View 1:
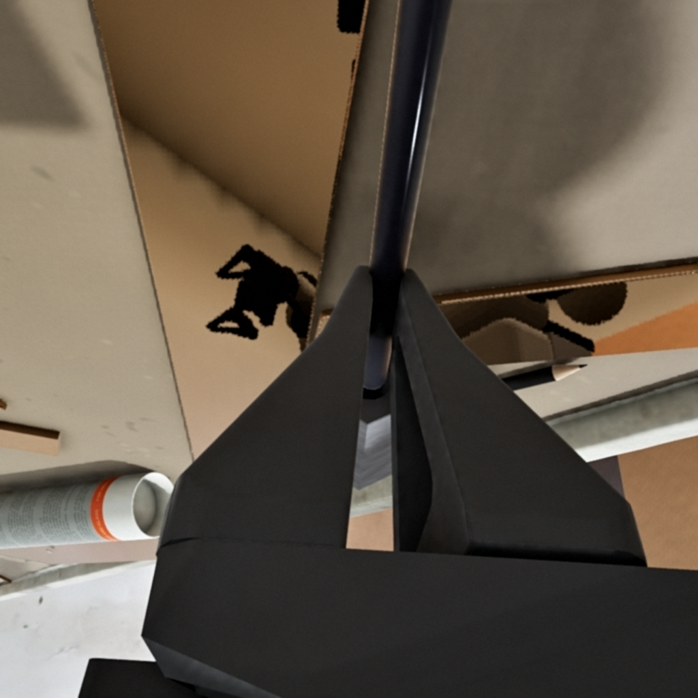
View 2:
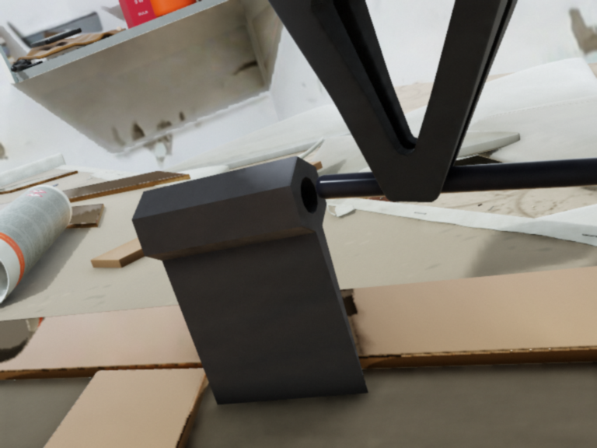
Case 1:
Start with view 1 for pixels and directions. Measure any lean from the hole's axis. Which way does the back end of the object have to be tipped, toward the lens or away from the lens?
Toward the lens
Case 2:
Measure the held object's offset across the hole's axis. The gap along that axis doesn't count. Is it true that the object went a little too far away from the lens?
No
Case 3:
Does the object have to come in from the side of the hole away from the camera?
No
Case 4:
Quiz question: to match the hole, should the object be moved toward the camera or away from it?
Away from it
